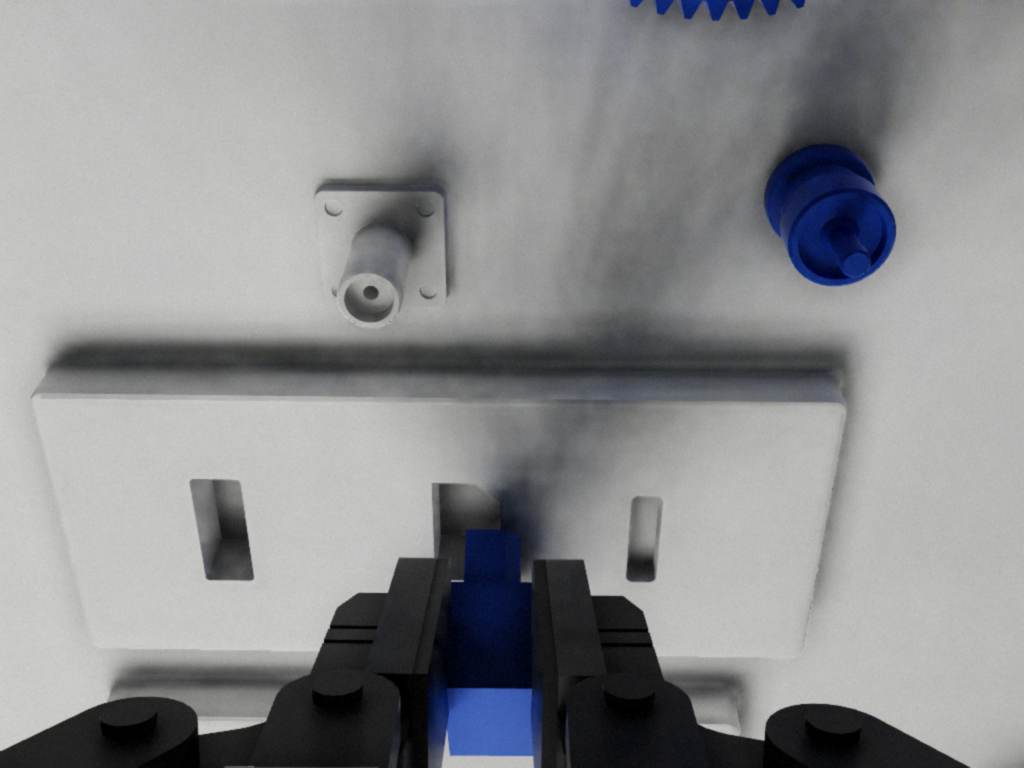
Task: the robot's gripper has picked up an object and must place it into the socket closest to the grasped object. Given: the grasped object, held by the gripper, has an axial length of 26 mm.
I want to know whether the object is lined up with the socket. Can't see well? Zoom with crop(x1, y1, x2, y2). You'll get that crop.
crop(260, 408, 620, 768)
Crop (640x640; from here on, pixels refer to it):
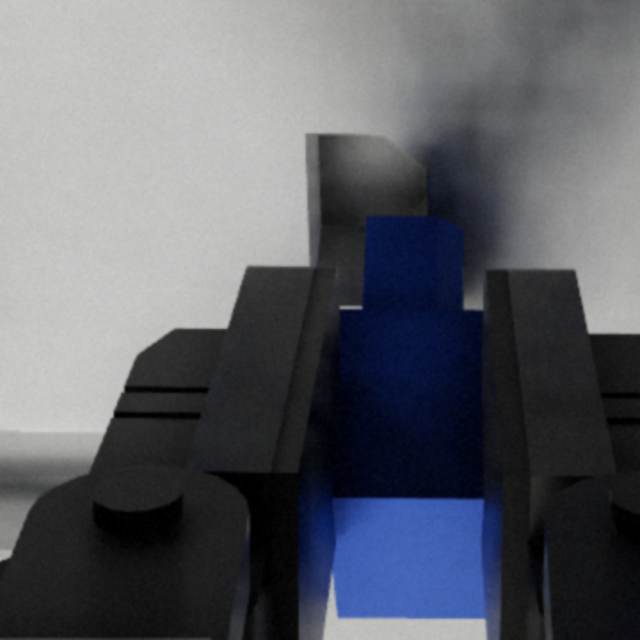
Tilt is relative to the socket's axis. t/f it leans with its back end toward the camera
false
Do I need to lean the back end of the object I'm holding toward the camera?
Yes.
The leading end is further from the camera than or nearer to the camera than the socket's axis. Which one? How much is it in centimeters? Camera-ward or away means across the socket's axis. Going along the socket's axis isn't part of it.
Further, 0.3 cm
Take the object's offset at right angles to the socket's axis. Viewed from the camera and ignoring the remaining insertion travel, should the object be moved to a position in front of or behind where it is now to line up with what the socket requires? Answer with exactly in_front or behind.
in_front
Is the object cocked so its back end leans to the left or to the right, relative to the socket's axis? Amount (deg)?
Right, 1°
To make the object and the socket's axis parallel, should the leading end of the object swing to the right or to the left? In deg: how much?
Right, 1°
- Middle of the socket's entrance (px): (367, 223)
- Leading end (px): (416, 270)
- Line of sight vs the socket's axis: 39°
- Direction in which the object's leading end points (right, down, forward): [0.01, -0.75, 0.66]
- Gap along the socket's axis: 0.3 cm
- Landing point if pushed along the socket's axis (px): (417, 249)
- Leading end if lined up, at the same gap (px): (366, 244)
